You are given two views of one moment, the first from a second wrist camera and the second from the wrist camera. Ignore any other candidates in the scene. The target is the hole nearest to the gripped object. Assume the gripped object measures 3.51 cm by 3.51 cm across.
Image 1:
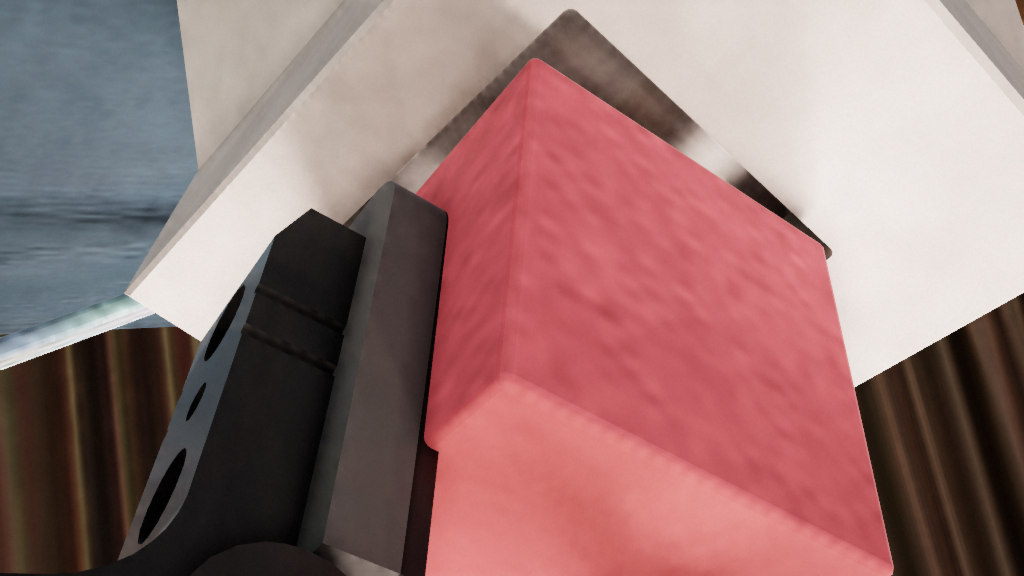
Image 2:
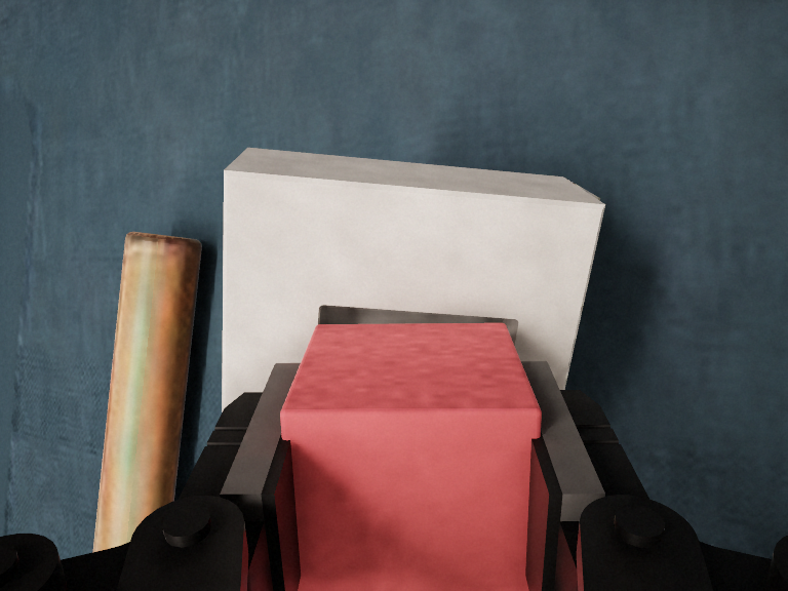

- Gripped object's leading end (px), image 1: (571, 263)
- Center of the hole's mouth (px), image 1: (572, 249)
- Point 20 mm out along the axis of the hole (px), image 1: (563, 387)
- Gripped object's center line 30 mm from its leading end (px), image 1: (561, 524)
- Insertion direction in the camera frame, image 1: [0.09, -0.64, 0.76]
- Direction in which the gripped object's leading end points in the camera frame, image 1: [0.07, -0.71, 0.70]
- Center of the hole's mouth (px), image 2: (409, 400)
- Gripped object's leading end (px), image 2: (411, 408)
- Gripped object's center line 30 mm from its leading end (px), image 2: (411, 501)
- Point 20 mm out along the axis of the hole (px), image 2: (418, 461)
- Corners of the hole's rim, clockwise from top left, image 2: (319, 304), (519, 319), (488, 484), (308, 475)
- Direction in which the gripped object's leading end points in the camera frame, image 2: [0.02, -0.30, 0.96]
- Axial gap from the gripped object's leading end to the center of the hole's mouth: 3 mm
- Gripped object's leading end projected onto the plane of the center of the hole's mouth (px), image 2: (410, 401)
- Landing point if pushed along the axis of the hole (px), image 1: (572, 247)
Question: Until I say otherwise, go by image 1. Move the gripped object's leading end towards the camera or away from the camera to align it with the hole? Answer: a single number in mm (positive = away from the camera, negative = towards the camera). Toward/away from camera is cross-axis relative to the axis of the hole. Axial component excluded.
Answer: 0
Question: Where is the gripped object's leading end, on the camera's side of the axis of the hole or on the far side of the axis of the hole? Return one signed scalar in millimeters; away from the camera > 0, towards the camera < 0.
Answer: 0
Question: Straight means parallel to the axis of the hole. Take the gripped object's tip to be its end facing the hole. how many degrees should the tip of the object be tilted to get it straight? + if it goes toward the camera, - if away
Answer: -6°
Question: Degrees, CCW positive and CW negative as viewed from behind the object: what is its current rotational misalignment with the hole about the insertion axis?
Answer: 7°
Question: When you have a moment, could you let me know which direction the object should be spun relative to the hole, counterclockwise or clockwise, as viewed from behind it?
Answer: Clockwise
